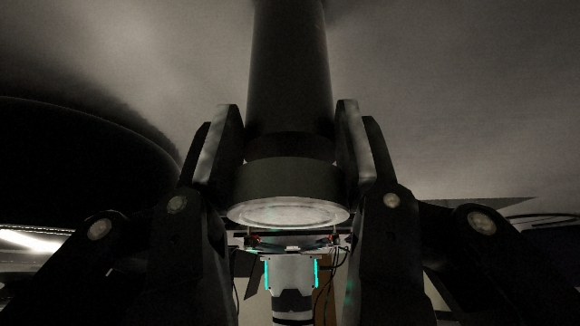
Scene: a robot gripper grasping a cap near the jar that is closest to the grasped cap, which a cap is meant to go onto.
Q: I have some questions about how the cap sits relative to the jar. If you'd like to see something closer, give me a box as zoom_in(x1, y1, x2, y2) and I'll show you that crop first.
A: zoom_in(170, 10, 390, 230)
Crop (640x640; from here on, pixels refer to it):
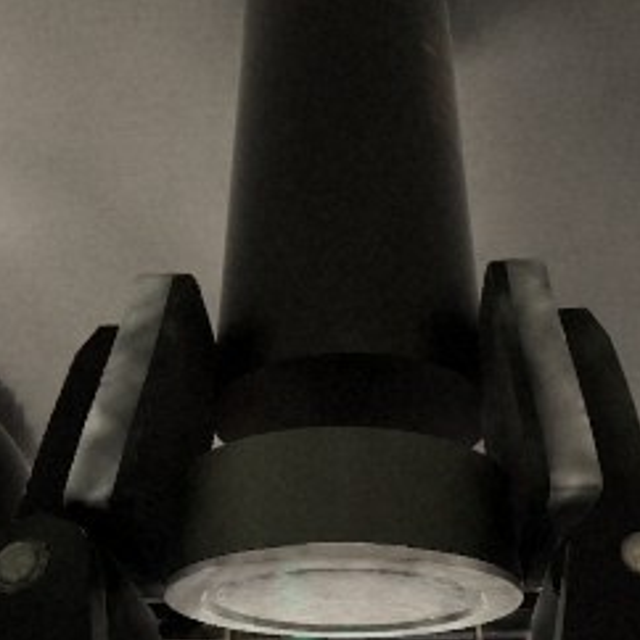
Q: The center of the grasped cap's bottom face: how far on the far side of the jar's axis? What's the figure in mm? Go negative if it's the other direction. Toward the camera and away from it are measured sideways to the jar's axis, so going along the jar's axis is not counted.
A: -10
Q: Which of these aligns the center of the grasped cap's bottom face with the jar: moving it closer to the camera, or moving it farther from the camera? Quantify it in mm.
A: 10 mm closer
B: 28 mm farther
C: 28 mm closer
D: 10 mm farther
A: D
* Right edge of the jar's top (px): [492, 426]
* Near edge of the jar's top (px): [351, 352]
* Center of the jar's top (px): [351, 428]
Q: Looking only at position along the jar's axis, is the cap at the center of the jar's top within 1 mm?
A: No
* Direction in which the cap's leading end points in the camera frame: [0.00, -0.90, 0.44]
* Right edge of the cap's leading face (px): [509, 502]
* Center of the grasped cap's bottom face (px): [344, 502]
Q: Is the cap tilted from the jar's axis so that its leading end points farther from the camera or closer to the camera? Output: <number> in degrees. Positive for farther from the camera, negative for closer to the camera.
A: +1
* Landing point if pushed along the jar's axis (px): [343, 396]
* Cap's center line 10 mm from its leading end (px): [343, 582]
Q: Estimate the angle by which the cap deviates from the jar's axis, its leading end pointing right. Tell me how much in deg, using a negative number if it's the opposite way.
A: +1
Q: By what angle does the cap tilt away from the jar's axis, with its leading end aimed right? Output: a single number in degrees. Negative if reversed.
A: +1
